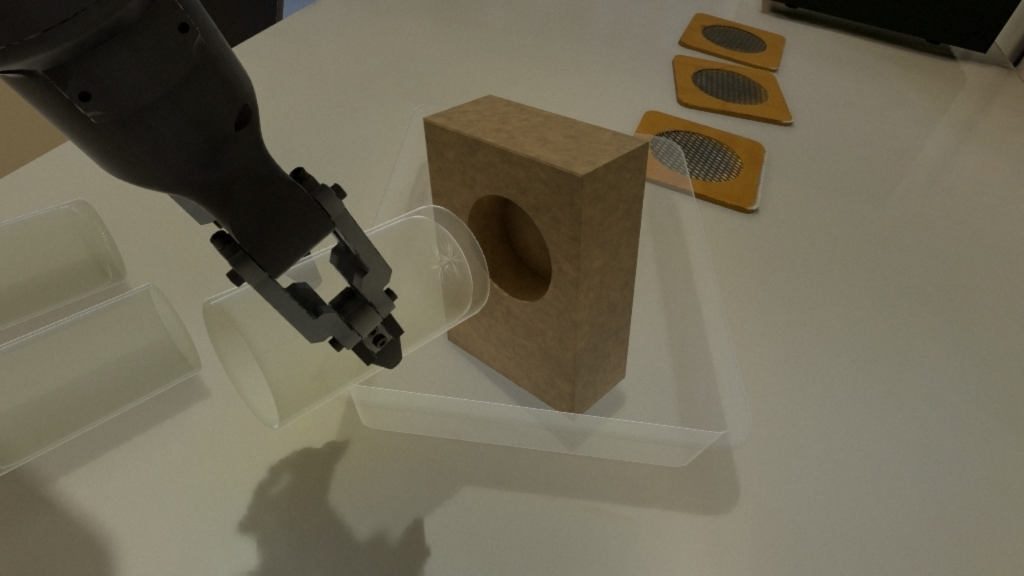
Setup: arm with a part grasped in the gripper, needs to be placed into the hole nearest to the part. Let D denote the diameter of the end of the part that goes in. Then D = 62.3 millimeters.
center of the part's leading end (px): [452, 258]
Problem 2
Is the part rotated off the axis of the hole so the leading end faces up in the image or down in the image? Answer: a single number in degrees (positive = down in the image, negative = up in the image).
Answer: 1
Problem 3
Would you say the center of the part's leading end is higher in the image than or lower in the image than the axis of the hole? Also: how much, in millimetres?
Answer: 10 mm higher
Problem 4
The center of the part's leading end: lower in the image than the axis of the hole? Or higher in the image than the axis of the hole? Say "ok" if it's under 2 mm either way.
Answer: higher
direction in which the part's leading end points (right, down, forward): [0.70, -0.41, 0.58]
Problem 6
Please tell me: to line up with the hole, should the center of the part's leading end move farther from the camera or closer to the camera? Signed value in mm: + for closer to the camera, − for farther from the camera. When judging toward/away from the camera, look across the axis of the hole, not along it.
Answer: -3
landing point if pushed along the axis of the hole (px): [501, 232]
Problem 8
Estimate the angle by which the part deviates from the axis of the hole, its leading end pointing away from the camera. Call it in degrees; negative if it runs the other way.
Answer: 0
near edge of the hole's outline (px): [541, 232]
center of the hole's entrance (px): [507, 250]
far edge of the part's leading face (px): [428, 272]
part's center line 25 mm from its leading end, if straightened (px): [415, 278]
